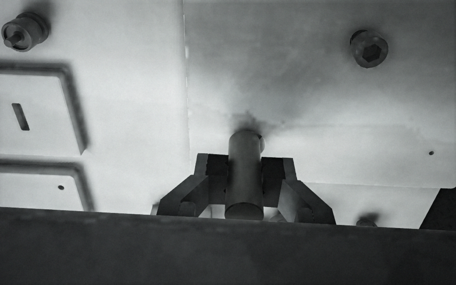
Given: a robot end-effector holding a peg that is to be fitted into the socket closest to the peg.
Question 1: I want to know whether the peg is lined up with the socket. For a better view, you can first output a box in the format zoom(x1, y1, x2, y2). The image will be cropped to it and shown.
zoom(170, 110, 310, 250)
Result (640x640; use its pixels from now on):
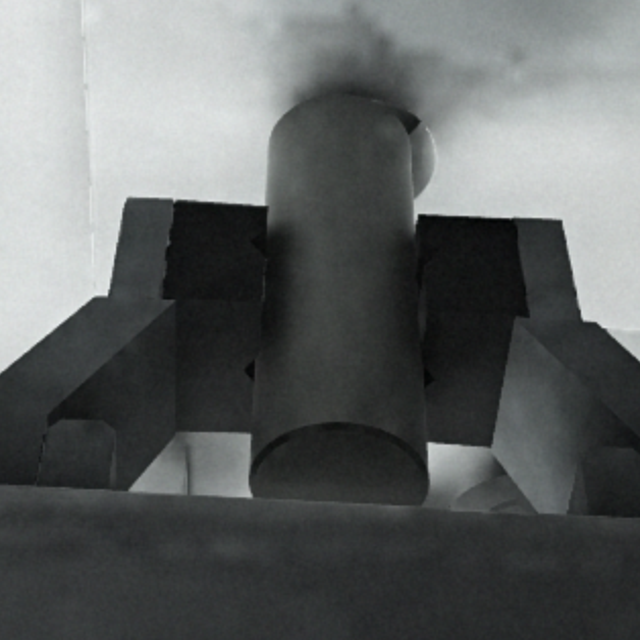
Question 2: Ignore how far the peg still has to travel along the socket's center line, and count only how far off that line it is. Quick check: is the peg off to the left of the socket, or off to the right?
It's off to the left.
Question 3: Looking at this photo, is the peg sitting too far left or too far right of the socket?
It's sitting too far left.
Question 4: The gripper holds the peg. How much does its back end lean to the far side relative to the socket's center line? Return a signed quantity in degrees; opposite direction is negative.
2
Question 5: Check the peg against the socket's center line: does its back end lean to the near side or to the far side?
far side
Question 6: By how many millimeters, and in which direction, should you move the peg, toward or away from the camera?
3.3 mm away from the camera
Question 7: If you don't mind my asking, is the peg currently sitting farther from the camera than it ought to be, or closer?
closer
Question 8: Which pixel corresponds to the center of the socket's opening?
[362, 160]
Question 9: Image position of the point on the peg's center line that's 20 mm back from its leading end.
[338, 268]
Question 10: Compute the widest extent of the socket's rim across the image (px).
145
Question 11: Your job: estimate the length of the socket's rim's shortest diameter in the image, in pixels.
116
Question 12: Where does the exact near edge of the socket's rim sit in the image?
[362, 99]
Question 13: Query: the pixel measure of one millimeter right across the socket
8.6
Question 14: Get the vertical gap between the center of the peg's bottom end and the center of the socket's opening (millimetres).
2.3
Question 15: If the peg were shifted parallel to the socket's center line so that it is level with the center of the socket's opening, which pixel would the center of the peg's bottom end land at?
[338, 137]
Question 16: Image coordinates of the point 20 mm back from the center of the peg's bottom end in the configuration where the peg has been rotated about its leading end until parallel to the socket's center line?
[339, 261]
